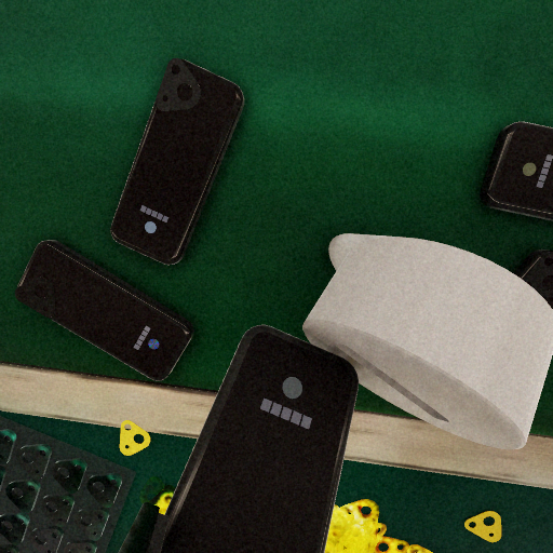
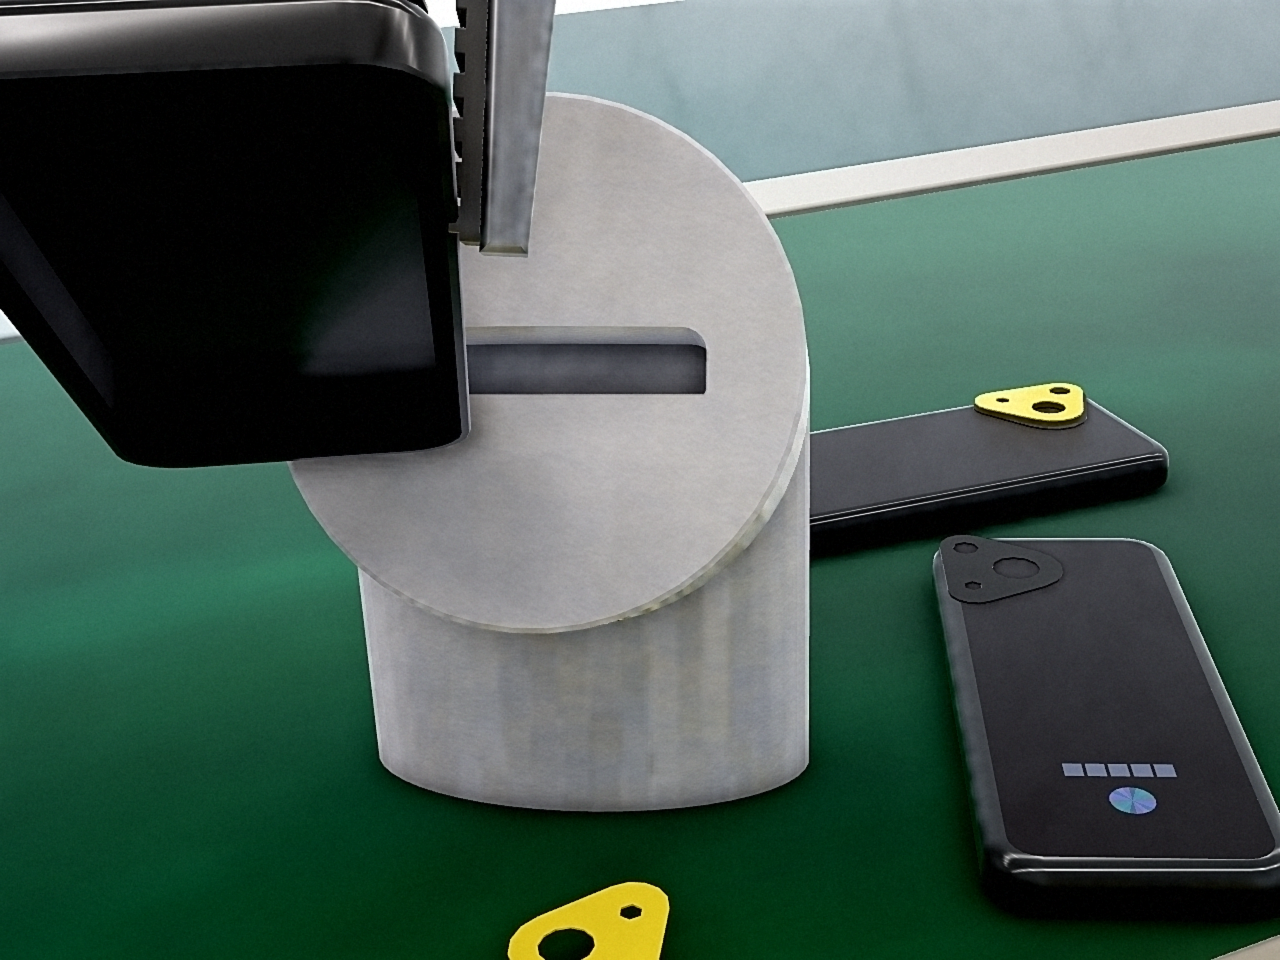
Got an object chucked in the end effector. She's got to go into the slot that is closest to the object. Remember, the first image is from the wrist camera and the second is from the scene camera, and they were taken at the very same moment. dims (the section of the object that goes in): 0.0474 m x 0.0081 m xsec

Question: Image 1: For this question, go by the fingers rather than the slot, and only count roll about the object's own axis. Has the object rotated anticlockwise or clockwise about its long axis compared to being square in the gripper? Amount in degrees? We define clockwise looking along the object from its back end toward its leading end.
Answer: anticlockwise, 6.4°

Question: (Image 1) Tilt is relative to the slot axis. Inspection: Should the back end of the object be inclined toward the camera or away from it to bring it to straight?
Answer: The back end should be inclined 7.0° away from the camera.

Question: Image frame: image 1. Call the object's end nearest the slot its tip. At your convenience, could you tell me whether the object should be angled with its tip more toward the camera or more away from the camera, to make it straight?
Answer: Toward

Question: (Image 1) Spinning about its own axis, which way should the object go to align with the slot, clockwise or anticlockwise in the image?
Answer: It should go clockwise.

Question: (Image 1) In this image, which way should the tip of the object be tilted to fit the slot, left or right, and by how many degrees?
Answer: Right, 14.3 degrees
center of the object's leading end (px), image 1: (305,343)
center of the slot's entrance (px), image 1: (391,382)
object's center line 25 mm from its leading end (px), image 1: (284,408)
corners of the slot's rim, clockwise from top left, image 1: (333,344), (344,343), (454,423), (434,417)
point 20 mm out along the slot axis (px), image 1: (366,434)
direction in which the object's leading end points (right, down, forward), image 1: [0.34, -0.80, 0.49]
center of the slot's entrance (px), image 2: (532,360)
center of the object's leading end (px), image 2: (300,435)
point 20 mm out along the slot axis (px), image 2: (506,342)
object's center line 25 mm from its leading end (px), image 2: (278,380)
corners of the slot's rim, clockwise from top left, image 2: (363,326), (706,325), (706,394), (362,394)
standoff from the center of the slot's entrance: 4.7 mm
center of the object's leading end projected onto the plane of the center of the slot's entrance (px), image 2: (309,437)
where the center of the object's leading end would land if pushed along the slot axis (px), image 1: (311,333)
